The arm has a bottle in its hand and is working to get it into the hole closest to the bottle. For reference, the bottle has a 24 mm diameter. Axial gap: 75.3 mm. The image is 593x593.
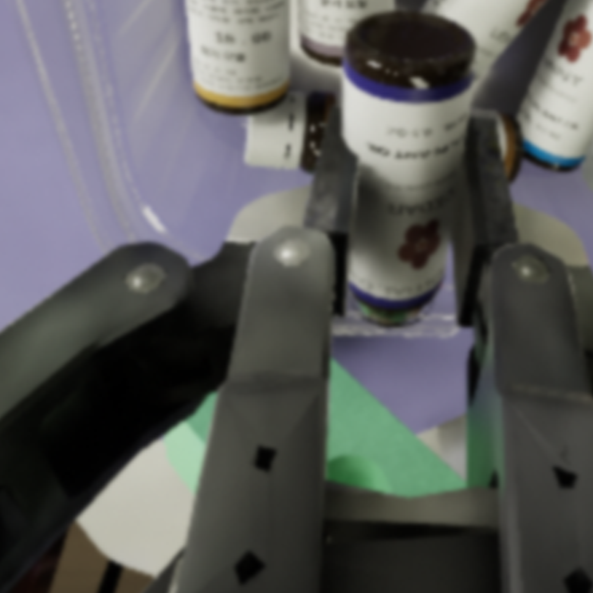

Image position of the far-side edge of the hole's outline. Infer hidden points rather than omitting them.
(356, 455)
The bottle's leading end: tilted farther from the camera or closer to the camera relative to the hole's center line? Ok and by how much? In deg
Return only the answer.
Farther, 1 deg
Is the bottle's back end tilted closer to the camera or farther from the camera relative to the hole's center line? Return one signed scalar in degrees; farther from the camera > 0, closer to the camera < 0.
-1
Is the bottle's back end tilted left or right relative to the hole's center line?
Left
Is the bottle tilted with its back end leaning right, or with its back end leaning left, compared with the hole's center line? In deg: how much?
Left, 4 deg
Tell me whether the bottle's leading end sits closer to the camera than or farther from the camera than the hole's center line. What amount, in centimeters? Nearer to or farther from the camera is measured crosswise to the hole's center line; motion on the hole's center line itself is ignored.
Farther, 1.30 cm
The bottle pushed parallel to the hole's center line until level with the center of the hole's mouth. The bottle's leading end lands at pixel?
(363, 455)
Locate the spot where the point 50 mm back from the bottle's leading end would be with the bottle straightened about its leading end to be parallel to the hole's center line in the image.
(421, 128)
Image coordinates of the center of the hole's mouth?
(349, 499)
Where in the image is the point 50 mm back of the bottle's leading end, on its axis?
(404, 129)
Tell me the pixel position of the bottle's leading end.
(391, 296)
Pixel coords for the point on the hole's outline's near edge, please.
(340, 548)
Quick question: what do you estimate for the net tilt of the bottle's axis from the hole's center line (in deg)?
4 deg
